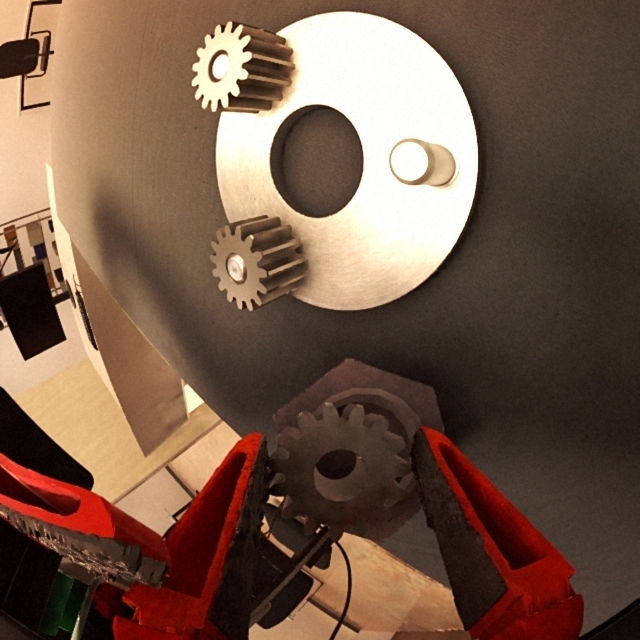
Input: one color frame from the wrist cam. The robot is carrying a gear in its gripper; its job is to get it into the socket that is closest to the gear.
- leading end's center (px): (335, 459)
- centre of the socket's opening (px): (365, 448)
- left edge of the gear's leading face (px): (276, 459)
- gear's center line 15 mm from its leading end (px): (338, 468)
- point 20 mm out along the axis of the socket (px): (373, 444)
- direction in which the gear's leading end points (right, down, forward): [-0.01, 0.25, 0.97]
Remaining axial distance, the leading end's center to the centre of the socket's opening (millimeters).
Can't tell exactly from nearly end-on: roughly 0 to 13 mm. A look from the side would help.
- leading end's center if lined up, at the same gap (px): (366, 448)
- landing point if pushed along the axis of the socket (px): (335, 460)
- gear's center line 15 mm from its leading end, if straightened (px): (337, 458)
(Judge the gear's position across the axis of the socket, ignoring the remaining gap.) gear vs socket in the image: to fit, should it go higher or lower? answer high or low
high
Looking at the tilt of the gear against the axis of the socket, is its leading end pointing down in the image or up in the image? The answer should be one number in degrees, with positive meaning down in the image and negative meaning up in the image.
-13
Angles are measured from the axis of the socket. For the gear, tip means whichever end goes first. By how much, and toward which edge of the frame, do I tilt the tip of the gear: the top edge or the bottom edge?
13° toward the bottom edge
